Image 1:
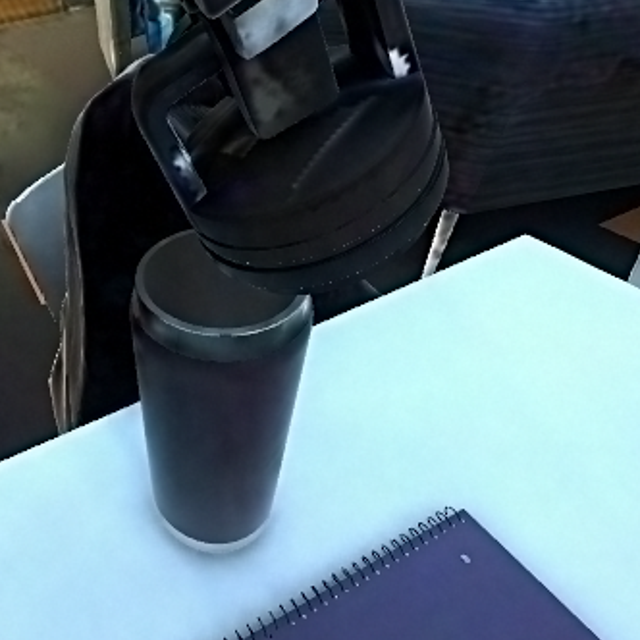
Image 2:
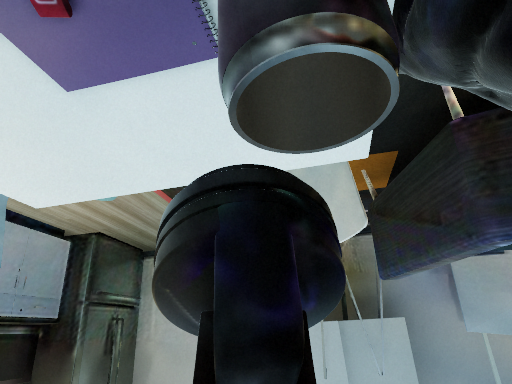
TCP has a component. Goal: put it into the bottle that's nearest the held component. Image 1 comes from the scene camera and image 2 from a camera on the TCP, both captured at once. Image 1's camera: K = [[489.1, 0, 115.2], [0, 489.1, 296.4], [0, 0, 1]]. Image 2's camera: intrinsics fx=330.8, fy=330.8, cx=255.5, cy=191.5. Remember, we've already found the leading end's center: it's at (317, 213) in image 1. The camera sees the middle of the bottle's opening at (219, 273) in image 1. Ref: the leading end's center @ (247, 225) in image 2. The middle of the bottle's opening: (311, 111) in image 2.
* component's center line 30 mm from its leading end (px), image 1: (289, 147)
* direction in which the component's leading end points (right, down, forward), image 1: [0.54, 0.57, 0.61]
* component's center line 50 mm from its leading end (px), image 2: (251, 326)
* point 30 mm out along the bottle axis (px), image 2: (320, 168)
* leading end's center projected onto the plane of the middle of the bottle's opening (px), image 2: (243, 140)
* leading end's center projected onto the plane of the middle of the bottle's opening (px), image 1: (299, 310)
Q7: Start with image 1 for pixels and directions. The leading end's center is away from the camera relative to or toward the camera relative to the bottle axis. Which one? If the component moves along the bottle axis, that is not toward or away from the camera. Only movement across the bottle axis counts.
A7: toward
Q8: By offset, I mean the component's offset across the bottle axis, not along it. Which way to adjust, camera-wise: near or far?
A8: Far.
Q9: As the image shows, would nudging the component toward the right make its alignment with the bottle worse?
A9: Yes
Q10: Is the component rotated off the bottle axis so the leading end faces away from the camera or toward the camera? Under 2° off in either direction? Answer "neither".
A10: away
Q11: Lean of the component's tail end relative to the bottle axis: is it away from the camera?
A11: no
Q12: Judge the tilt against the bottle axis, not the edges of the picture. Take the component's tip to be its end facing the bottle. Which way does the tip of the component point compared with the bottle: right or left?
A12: Right
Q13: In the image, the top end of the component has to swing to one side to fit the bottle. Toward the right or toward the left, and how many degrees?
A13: Toward the right, 24°
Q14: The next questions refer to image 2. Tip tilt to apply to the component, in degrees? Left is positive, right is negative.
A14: -3°
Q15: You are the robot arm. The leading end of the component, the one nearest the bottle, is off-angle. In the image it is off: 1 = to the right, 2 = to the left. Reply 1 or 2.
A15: 2
